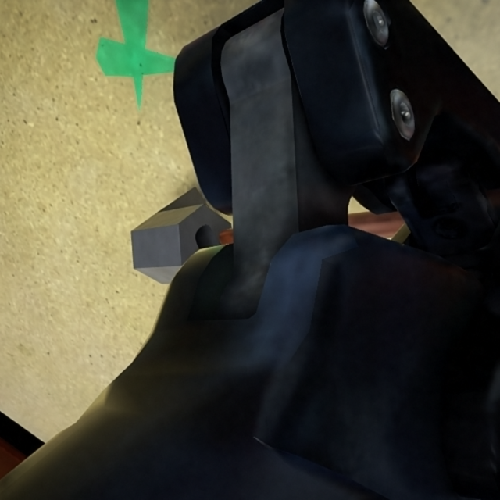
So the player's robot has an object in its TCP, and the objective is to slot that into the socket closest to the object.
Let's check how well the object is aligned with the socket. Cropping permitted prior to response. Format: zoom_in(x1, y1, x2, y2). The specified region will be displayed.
zoom_in(180, 200, 280, 300)
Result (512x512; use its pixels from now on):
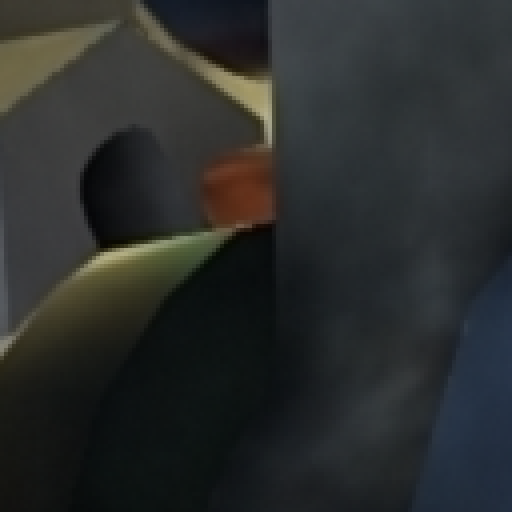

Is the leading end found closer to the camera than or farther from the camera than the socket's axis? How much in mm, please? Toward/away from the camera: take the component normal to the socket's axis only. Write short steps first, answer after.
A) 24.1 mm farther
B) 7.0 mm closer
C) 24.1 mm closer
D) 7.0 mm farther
Leading end at (218,214), socket at (143,223)
Gap along the axis ≈ 2.6 mm
Pushed straight in, it lands at (200,216)
Its miss has a component of 57.4 px farther from the camera
Scale that way ≈ 8.24 px/mm
Offset = 57.4 / 8.24 = 7.0 mm
Answer: D

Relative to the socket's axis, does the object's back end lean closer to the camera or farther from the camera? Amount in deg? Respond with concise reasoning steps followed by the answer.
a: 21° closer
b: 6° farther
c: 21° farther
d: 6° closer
Leading end at (218,214)
10 mm back along its center line: (282,207)
If it were straight, that would be at (290,207)
The difference has a component of 7.9 px closer to the camera
At about 8.15 px/mm, that's 7.9 / 8.15 = 1.0 mm
Its back end leans asin(1.0 / 10) = 6° that way, so its leading end points farther from the camera
Answer: d

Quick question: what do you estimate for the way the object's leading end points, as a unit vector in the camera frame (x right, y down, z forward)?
[-0.62, 0.05, 0.78]

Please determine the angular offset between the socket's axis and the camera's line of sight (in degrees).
39°
